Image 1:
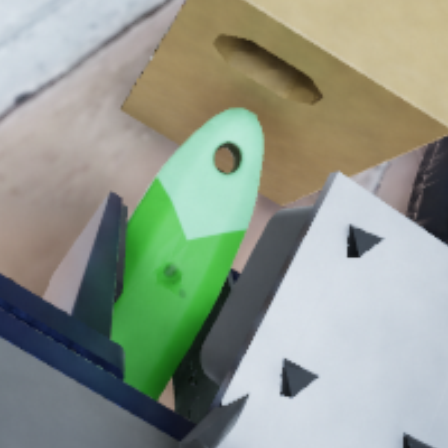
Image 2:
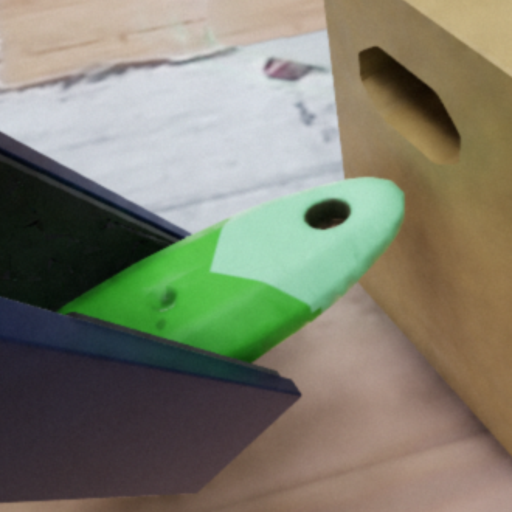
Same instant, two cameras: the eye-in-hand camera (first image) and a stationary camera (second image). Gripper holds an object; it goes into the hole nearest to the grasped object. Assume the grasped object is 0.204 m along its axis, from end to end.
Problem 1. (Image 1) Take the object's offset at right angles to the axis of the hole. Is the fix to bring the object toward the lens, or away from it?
Toward the lens, 17.2 mm.
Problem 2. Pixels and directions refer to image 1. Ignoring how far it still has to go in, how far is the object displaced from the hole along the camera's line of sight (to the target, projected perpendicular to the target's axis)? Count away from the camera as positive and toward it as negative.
+17.2 mm
